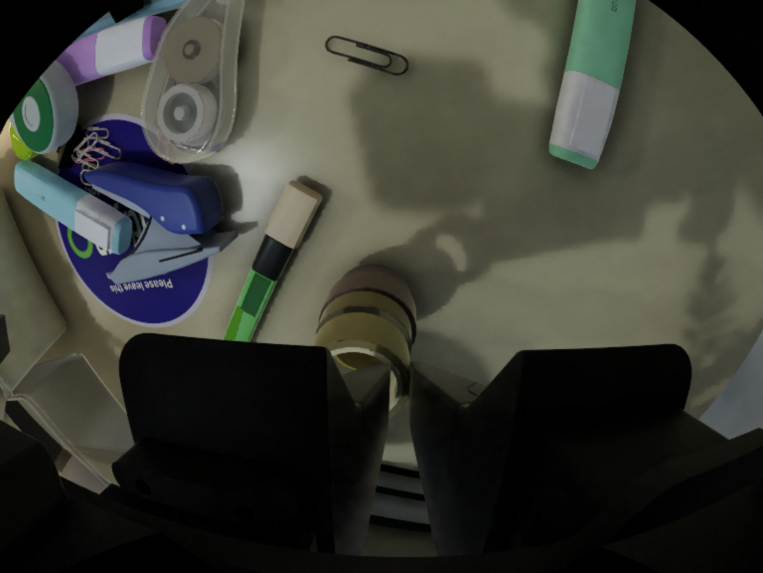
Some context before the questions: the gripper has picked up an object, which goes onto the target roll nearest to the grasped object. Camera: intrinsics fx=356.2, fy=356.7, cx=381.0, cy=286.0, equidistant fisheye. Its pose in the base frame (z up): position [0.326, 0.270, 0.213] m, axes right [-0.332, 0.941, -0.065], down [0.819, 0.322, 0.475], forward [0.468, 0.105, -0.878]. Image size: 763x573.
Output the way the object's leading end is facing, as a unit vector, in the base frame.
[0.12, 0.00, -0.99]
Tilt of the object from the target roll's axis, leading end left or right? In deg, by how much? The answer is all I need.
1° left
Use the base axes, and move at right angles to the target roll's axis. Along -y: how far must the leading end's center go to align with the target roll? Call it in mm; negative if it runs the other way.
-1.6
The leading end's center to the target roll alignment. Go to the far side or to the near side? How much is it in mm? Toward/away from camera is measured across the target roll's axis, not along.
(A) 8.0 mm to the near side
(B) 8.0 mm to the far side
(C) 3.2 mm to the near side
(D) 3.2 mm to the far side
B
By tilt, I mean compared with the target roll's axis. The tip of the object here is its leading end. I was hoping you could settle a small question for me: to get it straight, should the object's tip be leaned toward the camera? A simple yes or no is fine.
Yes
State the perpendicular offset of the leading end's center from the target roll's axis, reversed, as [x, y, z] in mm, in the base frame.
[7.9, 1.6, 0.0]
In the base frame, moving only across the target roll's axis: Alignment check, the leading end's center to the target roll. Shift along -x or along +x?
+x
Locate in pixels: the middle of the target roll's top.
(362,347)
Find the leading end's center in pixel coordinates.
(360,355)
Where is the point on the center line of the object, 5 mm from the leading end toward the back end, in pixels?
(359,363)
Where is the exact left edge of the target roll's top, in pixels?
(314,338)
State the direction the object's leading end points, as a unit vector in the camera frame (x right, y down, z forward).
[0.03, -0.37, 0.93]
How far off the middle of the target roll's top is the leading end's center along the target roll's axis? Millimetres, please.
14.5 mm
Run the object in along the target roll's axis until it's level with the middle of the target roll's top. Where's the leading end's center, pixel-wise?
(364,330)
